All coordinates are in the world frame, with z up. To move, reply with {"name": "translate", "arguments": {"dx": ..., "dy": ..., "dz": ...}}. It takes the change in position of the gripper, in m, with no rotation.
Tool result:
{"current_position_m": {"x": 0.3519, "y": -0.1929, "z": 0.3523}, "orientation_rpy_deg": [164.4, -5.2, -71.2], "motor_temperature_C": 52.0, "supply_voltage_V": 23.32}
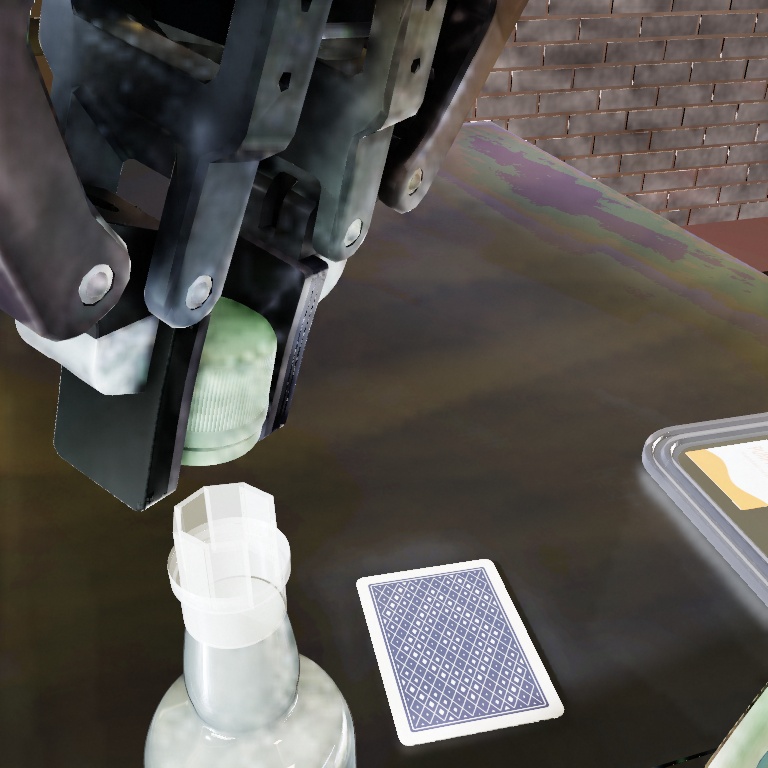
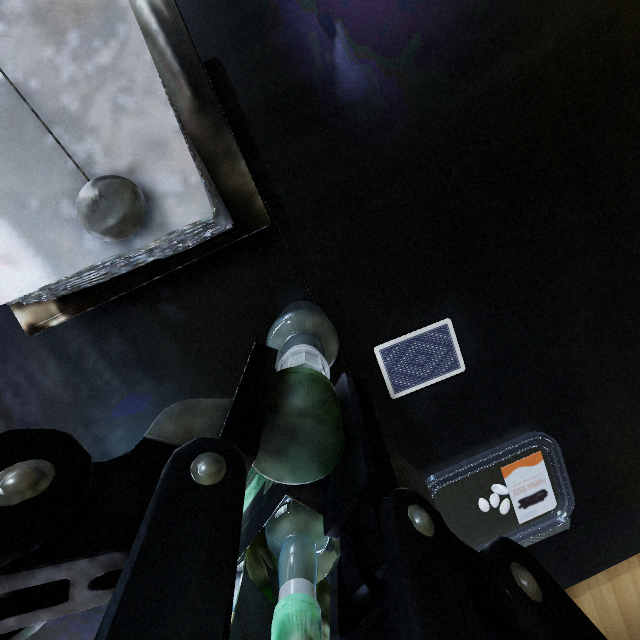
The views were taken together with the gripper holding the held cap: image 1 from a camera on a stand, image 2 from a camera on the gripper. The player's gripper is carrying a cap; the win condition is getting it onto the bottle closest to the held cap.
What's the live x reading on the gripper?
0.3519 m

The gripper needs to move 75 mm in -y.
{"name": "translate", "arguments": {"dx": 0.0000, "dy": -0.0750, "dz": 0.0000}}
